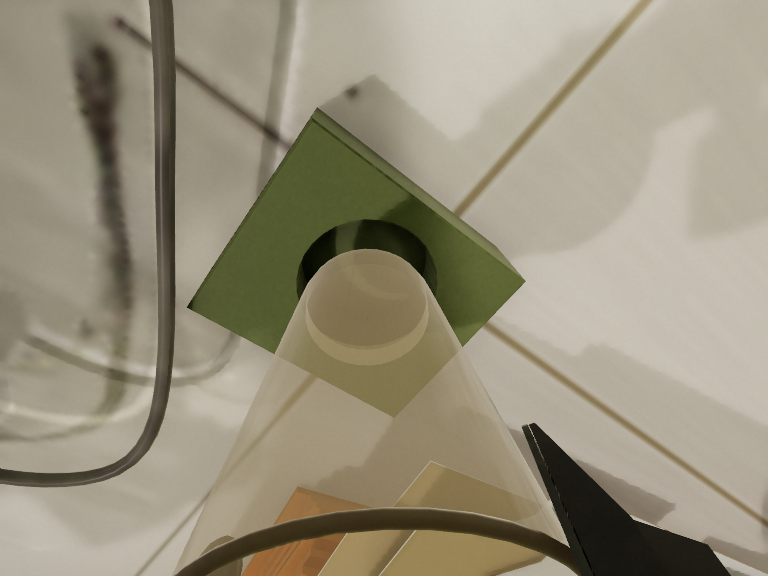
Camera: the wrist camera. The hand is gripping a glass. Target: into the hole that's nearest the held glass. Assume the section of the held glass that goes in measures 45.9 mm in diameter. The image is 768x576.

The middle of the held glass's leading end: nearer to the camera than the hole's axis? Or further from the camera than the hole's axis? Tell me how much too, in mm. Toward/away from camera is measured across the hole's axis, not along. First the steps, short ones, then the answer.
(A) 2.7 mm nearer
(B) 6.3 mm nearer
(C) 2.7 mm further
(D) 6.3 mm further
Leading end at [367, 302], hole at [367, 287]
Gap along the axis ≈ 5.7 mm
Pushed straight in, it lands at [366, 294]
Its miss has a component of 7.2 px further from the camera
Scale that way ≈ 2.64 px/mm
Offset = 7.2 / 2.64 = 2.7 mm
Answer: C
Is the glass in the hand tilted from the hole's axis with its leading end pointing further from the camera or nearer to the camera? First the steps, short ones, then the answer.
If it were straight, the glass would be seen about 29° from end-on
It's seen about 33° from end-on
Its tail end leans 33 - 29 = 4° further from the camera, so its leading end points nearer to the camera
Answer: Nearer
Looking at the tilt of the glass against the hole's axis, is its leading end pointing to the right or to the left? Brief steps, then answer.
Leading end at [367, 302]
50 mm back along its center line: [371, 421]
If it were straight, that would be at [378, 408]
The difference has a component of 8.7 px to the left
At about 4.4 px/mm, that's 8.7 / 4.4 = 2.0 mm
Its tail end leans asin(2.0 / 50) = 2° that way, so its leading end points to the right
Answer: Right
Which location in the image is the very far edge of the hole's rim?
[374, 345]
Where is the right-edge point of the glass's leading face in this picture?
[427, 296]
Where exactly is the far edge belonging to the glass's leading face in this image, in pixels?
[372, 350]
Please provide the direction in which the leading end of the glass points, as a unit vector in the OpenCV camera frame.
[-0.05, -0.51, 0.86]
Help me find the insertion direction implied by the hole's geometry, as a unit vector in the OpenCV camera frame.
[-0.09, -0.45, 0.89]
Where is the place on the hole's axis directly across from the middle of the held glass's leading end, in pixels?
[368, 295]
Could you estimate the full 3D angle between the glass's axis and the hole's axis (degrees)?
5
